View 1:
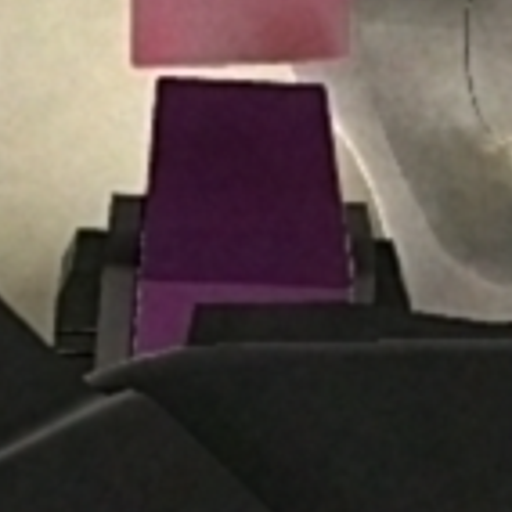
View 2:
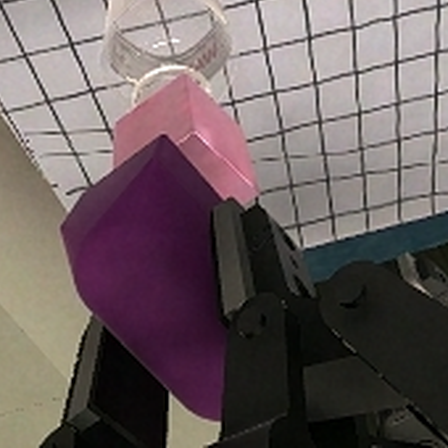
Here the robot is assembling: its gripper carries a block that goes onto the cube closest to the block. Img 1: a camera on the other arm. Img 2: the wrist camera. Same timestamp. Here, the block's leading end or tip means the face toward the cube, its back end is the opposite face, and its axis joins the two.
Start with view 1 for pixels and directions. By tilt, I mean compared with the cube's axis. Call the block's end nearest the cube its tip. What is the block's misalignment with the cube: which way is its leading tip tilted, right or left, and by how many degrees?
Right, 6 degrees
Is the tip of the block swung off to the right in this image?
Yes.
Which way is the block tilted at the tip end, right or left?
Right
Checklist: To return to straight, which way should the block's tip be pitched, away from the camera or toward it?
The tip should be pitched 18° away from the camera.
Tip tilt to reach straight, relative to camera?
18° away from the camera.
